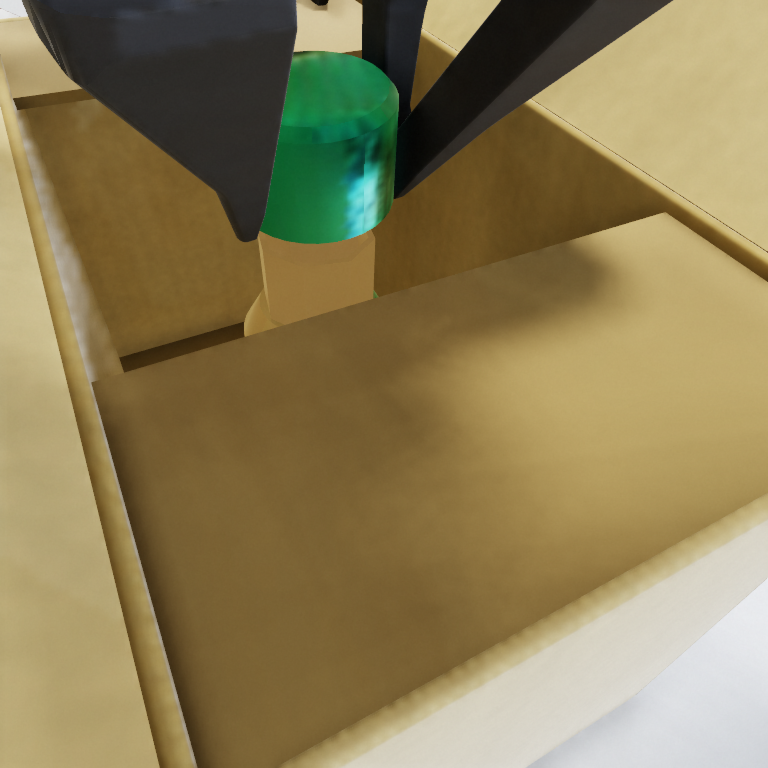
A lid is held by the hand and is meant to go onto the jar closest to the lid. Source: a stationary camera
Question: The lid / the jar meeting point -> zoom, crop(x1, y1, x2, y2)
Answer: crop(160, 20, 520, 380)
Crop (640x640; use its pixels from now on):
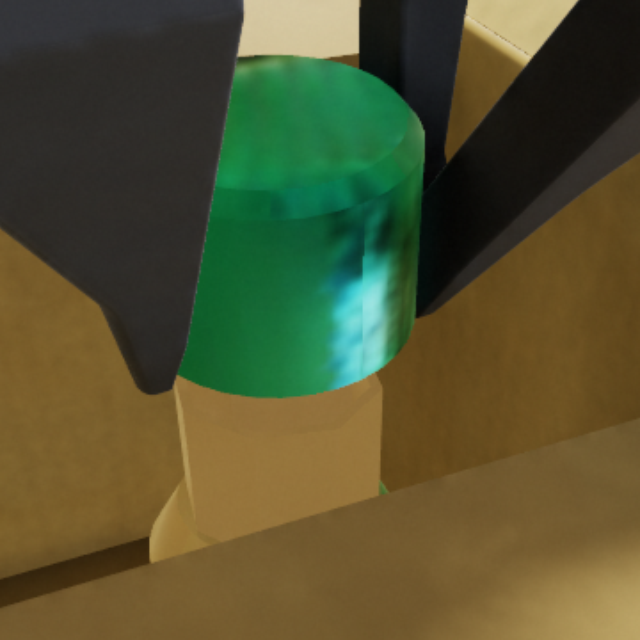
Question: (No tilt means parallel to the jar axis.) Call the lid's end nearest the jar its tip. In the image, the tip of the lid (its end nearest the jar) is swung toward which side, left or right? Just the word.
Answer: right
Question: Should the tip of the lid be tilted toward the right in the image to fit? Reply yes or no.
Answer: no
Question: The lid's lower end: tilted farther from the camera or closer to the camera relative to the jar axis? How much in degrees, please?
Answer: farther, 5°
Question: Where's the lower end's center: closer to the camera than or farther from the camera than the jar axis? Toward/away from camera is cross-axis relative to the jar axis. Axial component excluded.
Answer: closer
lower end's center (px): (279, 311)
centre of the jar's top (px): (276, 375)
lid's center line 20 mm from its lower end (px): (265, 145)
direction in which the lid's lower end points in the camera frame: [-0.02, 0.61, 0.79]
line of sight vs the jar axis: 57°
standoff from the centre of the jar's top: 10 mm
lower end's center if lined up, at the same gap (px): (273, 300)
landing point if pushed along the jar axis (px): (282, 387)
